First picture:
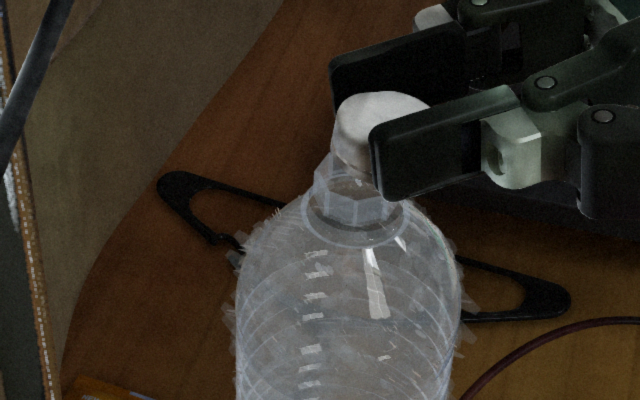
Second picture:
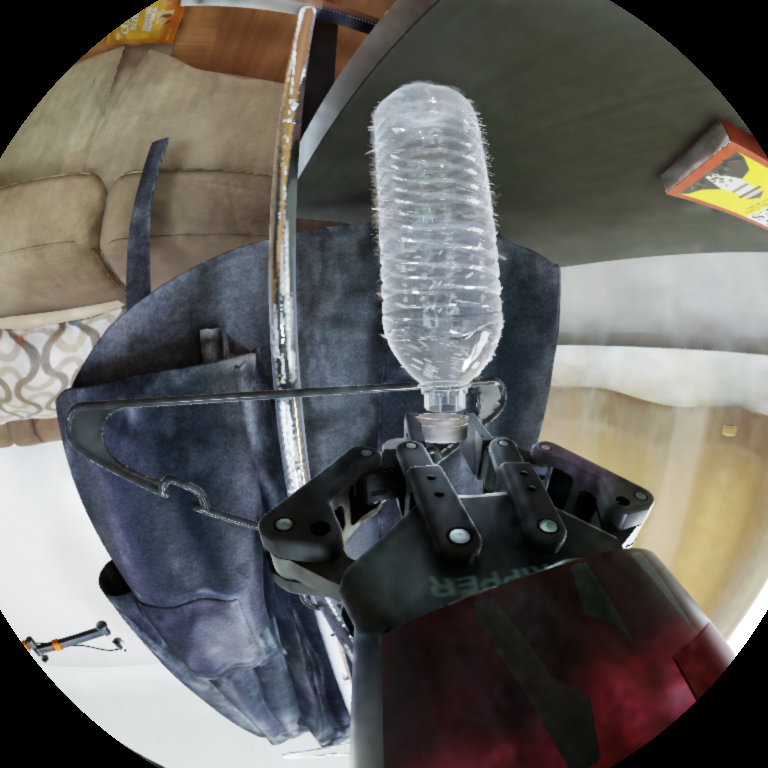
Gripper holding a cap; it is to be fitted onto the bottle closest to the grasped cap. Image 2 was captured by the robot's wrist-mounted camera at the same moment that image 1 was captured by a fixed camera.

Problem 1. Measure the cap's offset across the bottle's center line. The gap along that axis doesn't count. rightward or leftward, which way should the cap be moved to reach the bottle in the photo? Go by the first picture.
leftward

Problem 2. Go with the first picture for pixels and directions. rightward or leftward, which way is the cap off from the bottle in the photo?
rightward

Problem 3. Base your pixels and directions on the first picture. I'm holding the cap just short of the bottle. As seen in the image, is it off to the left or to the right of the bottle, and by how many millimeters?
To the right, 6 mm

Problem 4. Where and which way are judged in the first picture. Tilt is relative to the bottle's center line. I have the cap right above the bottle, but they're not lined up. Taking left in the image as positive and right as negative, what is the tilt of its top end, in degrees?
-4°

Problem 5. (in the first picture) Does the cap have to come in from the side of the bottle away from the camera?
Yes

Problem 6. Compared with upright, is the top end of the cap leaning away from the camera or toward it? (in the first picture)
away

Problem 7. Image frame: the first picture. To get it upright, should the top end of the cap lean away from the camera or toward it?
toward
